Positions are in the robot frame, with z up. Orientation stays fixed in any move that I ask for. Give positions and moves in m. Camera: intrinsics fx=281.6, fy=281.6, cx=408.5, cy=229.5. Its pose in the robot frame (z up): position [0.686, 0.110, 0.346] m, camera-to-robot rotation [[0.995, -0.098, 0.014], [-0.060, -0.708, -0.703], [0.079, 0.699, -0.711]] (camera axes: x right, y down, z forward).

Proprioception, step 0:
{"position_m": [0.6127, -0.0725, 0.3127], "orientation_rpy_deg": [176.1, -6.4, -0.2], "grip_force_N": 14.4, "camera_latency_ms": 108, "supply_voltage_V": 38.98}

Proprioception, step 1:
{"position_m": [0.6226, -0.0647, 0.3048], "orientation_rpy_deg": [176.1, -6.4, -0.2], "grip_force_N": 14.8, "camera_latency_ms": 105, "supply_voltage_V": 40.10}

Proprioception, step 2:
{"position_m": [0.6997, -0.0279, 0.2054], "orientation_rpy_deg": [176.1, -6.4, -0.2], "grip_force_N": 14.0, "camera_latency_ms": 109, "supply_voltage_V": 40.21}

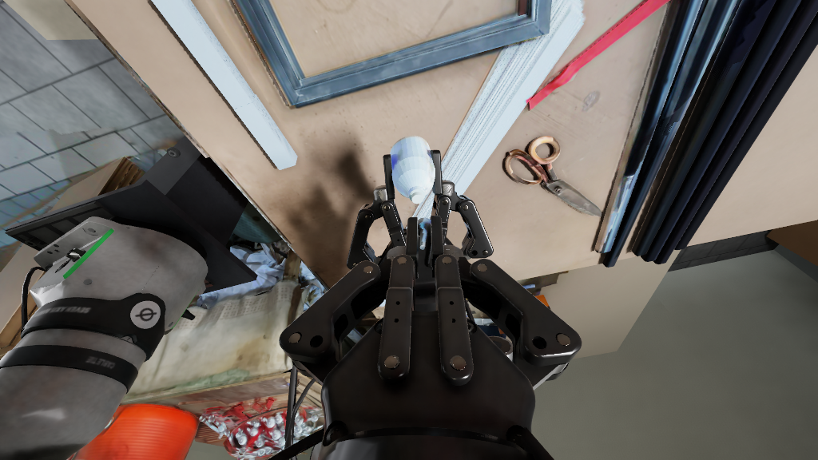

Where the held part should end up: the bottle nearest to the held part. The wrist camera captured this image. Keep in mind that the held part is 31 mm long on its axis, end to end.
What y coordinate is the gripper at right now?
-0.0279
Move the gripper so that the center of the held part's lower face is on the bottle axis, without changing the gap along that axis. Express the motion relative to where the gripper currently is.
[-0.0016, -0.0002, 0.0000]
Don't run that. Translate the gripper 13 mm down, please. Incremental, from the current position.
[0.0000, 0.0000, -0.0130]
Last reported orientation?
[176.1, -6.4, -0.2]
